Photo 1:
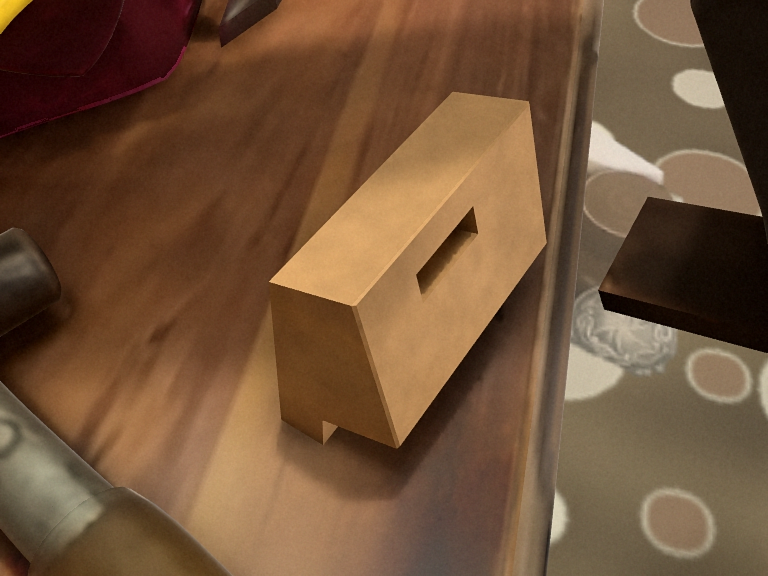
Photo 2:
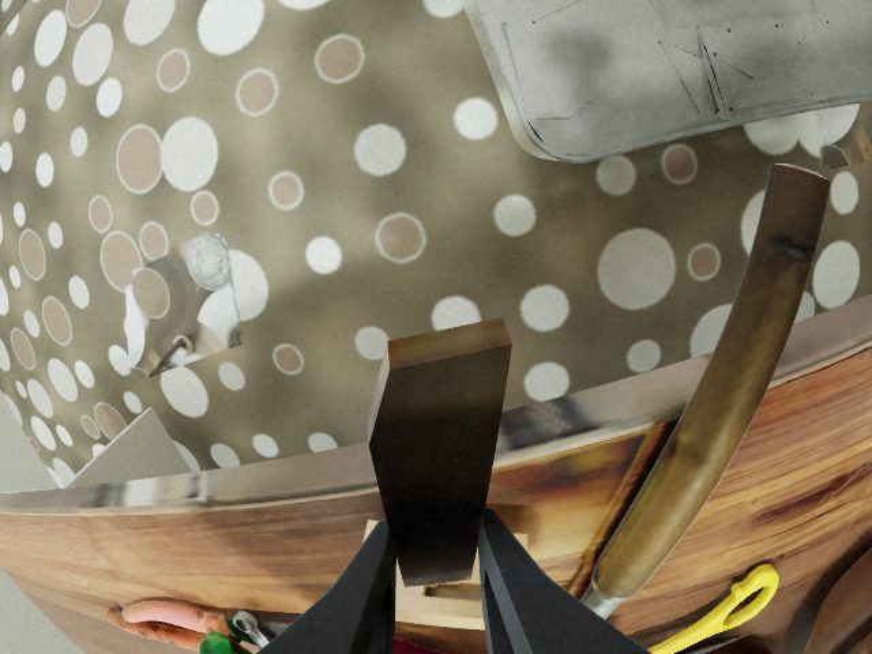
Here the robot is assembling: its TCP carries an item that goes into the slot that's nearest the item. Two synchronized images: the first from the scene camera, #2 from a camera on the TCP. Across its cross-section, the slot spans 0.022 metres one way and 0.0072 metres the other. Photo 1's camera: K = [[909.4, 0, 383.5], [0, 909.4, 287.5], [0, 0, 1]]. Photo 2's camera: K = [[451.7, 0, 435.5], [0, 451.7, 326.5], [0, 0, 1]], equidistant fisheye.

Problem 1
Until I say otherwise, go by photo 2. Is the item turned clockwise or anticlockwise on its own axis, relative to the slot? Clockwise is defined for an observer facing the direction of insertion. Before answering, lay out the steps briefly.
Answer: Across its leading end, its midline runs from (403, 579) to (469, 570)
Matched to the slot, that would run from (403, 571) to (469, 578)
So it's rolled about 15° anticlockwise
Answer: Anticlockwise
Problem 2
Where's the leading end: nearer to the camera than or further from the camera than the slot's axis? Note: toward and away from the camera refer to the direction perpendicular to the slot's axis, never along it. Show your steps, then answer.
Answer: Photo 2: leading end at (436, 575), slot at (452, 590)
Photo 1: leading end at (624, 252), slot at (448, 253)
Let g be the gap along the axis, d the offset away from photo 2's camera, and s the offset to the right in photo 2
s ≈ -5.1 mm
In photo 2 it looks 4.9 mm out along the axis: 0.3 g + 0.95 d + 0.05 s = 4.9
In photo 1 it looks 29.4 mm out along the axis: 0.88 g + 0.39 d - 0.28 s = 29.4
Solving: g = 34.2 mm, d = -5.4 mm
Answer: Nearer
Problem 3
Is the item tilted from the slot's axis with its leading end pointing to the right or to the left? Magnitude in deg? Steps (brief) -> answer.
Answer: Leading end at (436, 575)
50 mm back along its center line: (435, 504)
If it were straight, that would be at (430, 502)
The difference has a component of 5.2 px to the right
At about 4.54 px/mm, that's 5.2 / 4.54 = 1.1 mm
Its tail end leans asin(1.1 / 50) = 1° that way, so its leading end points to the left
Answer: 1° left
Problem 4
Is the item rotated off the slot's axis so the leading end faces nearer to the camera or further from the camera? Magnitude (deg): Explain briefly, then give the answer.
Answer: Leading end at (436, 575)
50 mm back along its center line: (435, 504)
If it were straight, that would be at (430, 502)
The difference has a component of 1.5 px nearer to the camera
At about 3.9 px/mm, that's 1.5 / 3.9 = 0.4 mm
Its tail end leans asin(0.4 / 50) = 0° that way
Answer: 0°
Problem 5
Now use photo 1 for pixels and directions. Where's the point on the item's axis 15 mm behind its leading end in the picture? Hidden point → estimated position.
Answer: (711, 271)
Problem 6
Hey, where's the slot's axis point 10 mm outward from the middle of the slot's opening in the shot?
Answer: (494, 264)
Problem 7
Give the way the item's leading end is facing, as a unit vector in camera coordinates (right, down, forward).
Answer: [-0.80, -0.23, 0.55]
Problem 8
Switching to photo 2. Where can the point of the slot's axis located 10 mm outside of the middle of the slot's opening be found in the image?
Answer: (452, 582)
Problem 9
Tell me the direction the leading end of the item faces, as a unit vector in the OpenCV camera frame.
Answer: [0.01, 0.77, 0.64]
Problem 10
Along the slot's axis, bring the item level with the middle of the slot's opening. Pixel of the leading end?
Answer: (439, 603)
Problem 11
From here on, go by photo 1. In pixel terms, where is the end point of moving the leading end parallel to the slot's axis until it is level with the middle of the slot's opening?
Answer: (454, 216)
